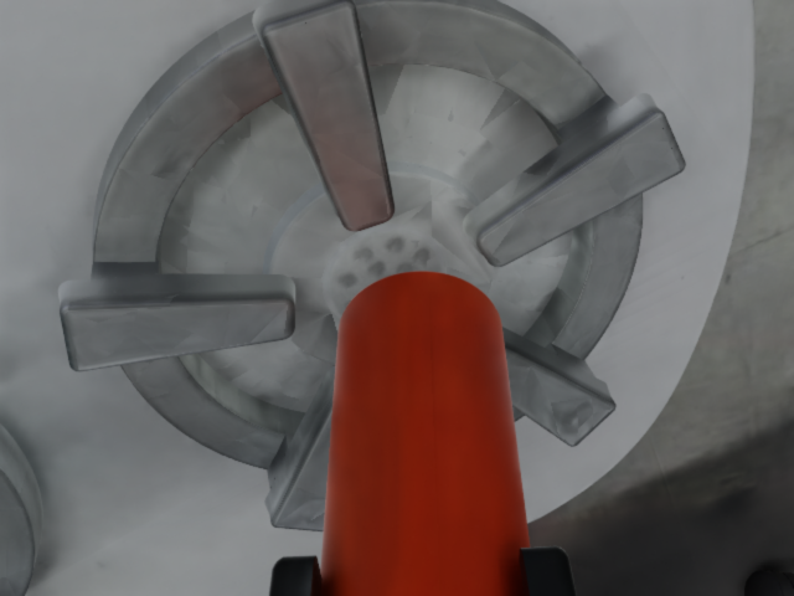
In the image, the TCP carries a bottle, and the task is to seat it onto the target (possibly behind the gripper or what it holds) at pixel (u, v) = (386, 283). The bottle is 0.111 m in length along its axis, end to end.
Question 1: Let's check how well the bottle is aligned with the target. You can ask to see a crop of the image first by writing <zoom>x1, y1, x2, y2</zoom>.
<zoom>220, 90, 710, 580</zoom>
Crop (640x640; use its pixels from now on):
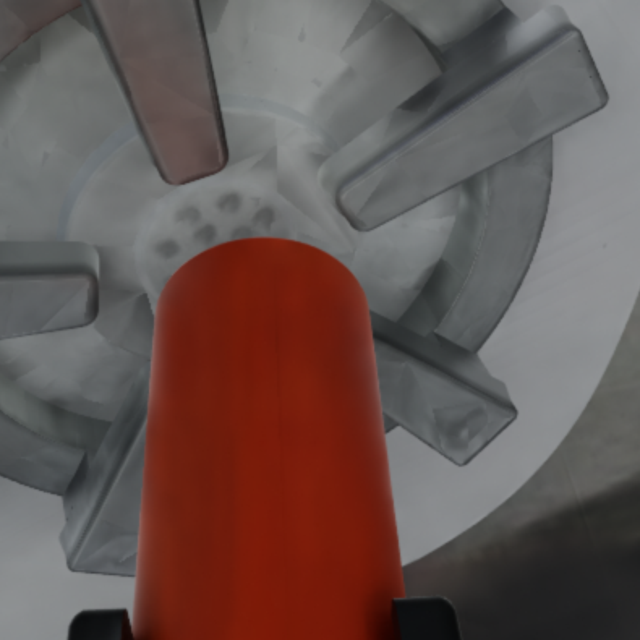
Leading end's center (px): (261, 316)
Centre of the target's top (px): (217, 252)
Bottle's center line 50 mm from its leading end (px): (268, 568)
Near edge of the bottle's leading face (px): (230, 236)
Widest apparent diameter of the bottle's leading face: 212 px
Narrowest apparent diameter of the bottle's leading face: 157 px
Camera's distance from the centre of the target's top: 20.0 cm
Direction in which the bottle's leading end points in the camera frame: [0.00, -0.64, 0.77]
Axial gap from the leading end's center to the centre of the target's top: 19.3 mm
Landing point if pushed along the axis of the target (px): (236, 253)
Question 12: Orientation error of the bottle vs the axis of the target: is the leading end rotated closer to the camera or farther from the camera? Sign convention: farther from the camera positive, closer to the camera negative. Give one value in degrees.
-1
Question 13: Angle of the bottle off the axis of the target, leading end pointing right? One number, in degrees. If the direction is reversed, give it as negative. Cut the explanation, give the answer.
14
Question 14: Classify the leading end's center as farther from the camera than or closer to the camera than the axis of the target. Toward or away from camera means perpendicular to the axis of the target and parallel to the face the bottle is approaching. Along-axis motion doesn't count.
Farther
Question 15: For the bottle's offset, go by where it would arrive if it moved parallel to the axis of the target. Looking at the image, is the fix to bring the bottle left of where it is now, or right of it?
The fix is to bring it left.
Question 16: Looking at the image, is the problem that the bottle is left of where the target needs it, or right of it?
It's right of it.
